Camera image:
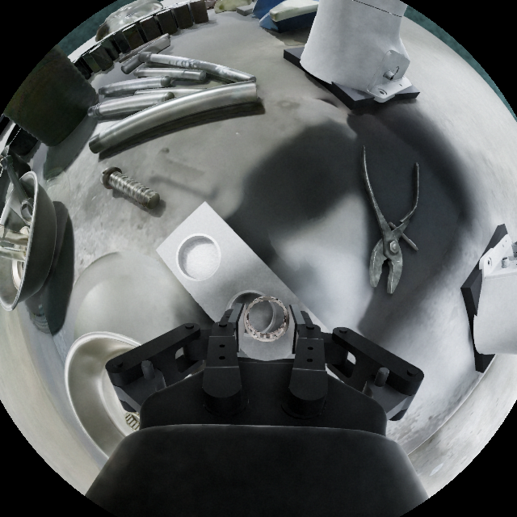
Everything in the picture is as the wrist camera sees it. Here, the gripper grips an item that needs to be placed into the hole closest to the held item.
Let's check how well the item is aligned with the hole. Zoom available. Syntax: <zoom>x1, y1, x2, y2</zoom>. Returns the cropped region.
<zoom>210, 250, 330, 370</zoom>
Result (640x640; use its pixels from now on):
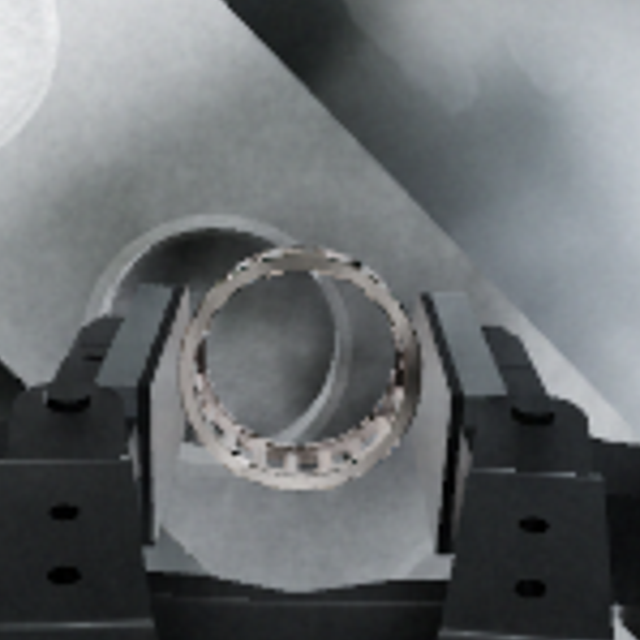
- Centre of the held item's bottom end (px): (300, 354)
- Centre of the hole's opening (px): (215, 348)
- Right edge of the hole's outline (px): (337, 349)
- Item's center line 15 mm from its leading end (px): (300, 371)
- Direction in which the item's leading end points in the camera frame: [0.04, 0.12, 0.99]
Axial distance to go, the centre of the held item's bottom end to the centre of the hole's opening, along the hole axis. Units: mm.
Unclear from nearly end-on: probably 0 to 10 mm. A side view would settle it.
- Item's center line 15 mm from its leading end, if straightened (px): (300, 371)
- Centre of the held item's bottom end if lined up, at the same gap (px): (213, 352)
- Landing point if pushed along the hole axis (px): (300, 349)
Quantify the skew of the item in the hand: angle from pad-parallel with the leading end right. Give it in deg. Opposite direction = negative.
0
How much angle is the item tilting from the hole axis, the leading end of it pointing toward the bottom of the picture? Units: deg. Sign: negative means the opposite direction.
0
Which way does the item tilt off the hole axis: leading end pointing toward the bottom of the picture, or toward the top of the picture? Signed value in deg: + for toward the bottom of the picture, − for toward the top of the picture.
0
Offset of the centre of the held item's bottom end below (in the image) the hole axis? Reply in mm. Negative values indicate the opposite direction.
0
